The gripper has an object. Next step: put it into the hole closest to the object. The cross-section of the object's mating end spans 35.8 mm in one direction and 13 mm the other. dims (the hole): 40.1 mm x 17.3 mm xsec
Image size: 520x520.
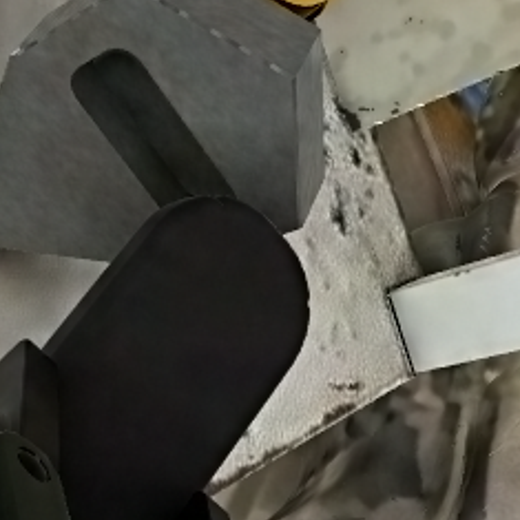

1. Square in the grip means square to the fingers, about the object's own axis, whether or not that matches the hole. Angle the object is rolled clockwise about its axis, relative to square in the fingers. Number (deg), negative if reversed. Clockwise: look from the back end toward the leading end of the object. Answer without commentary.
3

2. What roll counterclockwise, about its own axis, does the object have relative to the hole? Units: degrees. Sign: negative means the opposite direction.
3

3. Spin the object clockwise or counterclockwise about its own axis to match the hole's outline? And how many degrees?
3° clockwise

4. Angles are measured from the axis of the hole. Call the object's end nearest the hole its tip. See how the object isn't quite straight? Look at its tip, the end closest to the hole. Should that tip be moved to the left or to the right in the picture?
Left

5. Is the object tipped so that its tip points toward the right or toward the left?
Its tip points toward the right.

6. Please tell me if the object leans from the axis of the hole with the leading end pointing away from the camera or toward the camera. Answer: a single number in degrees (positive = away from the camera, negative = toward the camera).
-21

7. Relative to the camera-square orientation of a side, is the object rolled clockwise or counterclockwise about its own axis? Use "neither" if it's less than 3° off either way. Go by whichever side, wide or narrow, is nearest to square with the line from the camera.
clockwise

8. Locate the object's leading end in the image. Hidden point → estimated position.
[266, 231]

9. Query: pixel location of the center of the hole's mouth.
[154, 144]

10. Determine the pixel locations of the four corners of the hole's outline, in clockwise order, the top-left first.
[60, 77], [125, 39], [247, 210], [180, 235]

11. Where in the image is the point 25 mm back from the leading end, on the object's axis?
[190, 332]

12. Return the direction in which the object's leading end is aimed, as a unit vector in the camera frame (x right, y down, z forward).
[0.59, -0.76, 0.27]

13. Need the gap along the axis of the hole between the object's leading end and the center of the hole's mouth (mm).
6.2

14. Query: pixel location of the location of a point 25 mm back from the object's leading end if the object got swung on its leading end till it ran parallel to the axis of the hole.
[222, 321]

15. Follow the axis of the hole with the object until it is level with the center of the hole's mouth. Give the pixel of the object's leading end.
[276, 211]

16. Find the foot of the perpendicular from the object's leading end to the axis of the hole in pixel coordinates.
[142, 163]
